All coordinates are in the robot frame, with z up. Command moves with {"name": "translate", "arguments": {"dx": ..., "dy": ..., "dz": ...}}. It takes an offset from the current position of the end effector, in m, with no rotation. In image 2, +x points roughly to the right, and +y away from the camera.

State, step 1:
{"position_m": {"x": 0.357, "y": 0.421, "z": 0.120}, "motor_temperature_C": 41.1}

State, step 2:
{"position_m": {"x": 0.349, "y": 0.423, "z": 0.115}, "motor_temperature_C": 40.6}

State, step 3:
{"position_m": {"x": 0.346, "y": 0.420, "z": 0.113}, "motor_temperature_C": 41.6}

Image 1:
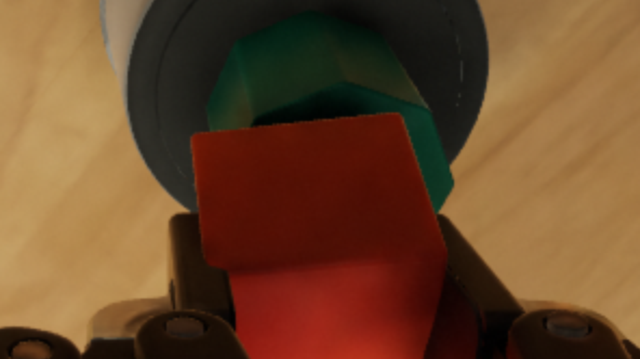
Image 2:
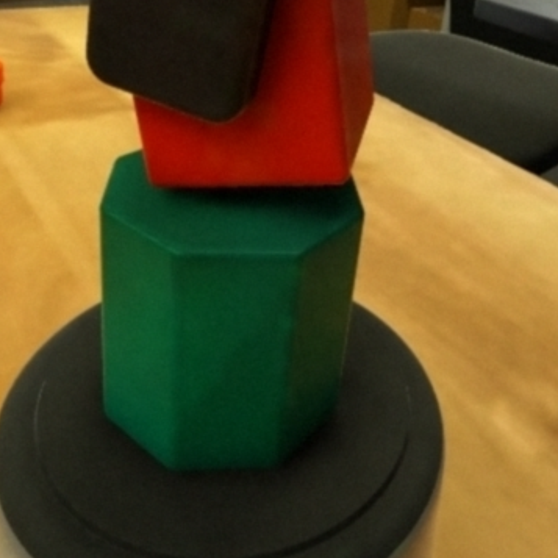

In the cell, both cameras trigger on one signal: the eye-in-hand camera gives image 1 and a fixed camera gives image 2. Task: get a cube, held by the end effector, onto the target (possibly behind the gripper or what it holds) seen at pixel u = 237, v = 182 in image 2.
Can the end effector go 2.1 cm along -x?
{"name": "translate", "arguments": {"dx": -0.021, "dy": 0.000, "dz": 0.000}}
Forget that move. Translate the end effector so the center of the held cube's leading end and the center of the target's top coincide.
{"name": "translate", "arguments": {"dx": -0.004, "dy": -0.007, "dz": -0.004}}
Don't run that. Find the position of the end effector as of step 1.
{"x": 0.357, "y": 0.421, "z": 0.120}
